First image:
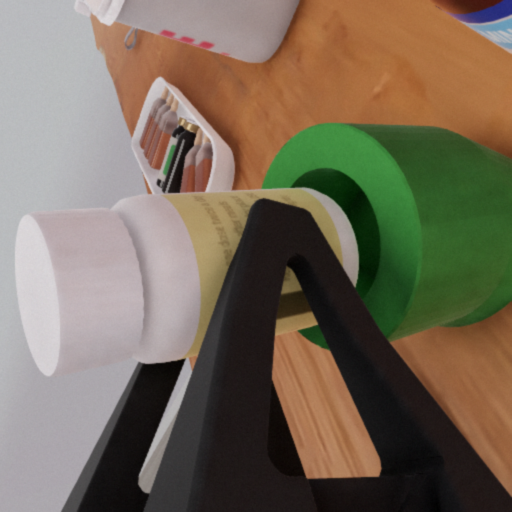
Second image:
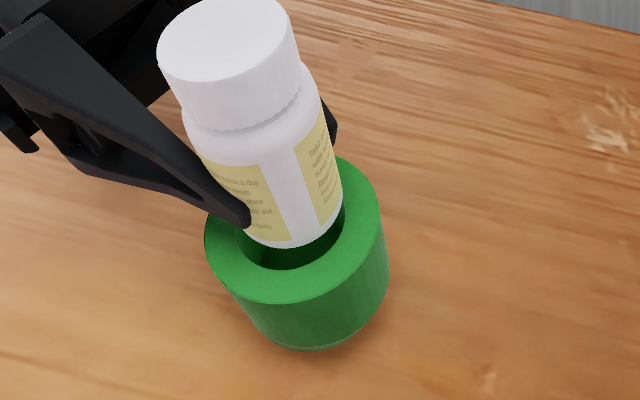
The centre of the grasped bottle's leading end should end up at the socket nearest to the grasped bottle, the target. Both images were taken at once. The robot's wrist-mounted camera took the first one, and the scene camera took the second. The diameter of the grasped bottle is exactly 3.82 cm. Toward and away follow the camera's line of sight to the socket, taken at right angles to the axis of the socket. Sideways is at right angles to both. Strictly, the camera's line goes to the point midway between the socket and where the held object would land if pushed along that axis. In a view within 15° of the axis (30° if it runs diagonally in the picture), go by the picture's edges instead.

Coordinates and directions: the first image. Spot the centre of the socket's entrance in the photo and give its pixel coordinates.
[323, 240]
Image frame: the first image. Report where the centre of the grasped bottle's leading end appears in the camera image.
[314, 255]
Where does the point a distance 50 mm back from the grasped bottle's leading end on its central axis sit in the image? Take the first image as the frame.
[149, 278]
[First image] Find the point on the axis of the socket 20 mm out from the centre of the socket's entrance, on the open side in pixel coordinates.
[267, 249]
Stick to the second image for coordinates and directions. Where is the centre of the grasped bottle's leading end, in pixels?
[291, 205]
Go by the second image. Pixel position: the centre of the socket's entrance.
[289, 219]
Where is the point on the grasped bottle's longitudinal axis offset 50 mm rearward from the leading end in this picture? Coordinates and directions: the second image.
[250, 106]
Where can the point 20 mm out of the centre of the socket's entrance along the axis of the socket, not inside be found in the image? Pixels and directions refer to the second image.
[273, 186]
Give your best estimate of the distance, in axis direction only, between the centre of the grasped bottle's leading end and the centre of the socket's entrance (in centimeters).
0.15 cm
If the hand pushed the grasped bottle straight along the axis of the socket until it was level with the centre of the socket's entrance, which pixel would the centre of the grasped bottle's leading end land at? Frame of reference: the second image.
[292, 207]
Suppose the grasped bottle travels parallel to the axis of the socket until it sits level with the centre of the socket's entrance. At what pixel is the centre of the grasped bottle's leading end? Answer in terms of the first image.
[317, 254]
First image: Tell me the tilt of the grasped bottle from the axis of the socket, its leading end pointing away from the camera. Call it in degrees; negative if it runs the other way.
-1
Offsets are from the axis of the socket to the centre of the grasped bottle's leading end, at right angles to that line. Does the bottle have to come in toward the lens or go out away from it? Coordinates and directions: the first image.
in
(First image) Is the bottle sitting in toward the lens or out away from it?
out
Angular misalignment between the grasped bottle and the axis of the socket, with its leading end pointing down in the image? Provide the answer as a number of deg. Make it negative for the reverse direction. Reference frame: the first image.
1
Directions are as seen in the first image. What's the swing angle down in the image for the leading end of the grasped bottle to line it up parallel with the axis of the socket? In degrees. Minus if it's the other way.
-1
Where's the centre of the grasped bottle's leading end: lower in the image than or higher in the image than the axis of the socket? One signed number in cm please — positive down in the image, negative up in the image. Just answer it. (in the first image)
0.36
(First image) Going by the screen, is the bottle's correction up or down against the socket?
The correction is up on the screen.
